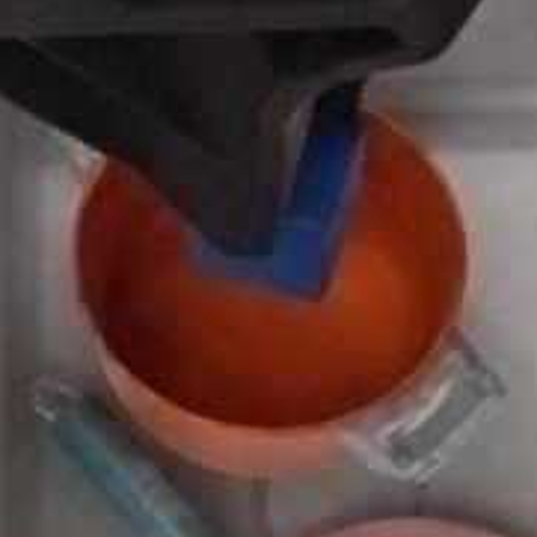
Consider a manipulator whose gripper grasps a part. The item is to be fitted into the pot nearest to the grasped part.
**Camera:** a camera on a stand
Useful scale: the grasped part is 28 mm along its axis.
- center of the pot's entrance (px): (273, 248)
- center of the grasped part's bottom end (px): (277, 235)
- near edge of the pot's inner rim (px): (267, 428)
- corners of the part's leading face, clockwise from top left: (233, 166), (360, 200), (322, 307), (189, 272)
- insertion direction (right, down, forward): [-0.16, 0.37, 0.91]
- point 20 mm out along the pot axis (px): (274, 207)
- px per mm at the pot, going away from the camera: 4.2
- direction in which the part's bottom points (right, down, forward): [-0.13, 0.51, 0.85]
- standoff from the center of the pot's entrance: 8.8 mm
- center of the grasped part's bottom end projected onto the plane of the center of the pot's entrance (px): (276, 252)

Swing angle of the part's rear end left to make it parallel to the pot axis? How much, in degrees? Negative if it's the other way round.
-1

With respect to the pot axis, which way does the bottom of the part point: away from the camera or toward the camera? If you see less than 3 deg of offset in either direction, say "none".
toward

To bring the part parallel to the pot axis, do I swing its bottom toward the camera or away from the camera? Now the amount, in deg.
8 deg away

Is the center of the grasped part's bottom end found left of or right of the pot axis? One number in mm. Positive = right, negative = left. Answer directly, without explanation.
+0.7

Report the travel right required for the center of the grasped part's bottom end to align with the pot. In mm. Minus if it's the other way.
-0.7

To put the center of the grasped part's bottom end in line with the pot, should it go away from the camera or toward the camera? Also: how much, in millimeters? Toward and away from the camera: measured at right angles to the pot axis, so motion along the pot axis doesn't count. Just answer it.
0.9 mm away

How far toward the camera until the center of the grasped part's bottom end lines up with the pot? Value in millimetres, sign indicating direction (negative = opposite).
-0.9

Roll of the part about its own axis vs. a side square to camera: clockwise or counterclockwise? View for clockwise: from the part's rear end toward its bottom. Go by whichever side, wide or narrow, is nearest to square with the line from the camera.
clockwise
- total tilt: 8 deg
